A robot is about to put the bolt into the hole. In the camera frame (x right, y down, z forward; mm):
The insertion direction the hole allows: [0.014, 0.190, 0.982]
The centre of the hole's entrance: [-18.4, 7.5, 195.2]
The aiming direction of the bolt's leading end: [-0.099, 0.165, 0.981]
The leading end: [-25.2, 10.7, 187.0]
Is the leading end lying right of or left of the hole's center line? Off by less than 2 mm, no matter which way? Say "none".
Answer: Left

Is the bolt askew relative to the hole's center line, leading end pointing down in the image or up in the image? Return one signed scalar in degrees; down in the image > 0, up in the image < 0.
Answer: -1

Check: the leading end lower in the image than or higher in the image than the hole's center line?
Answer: Lower

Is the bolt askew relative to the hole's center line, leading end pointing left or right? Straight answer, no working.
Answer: Left
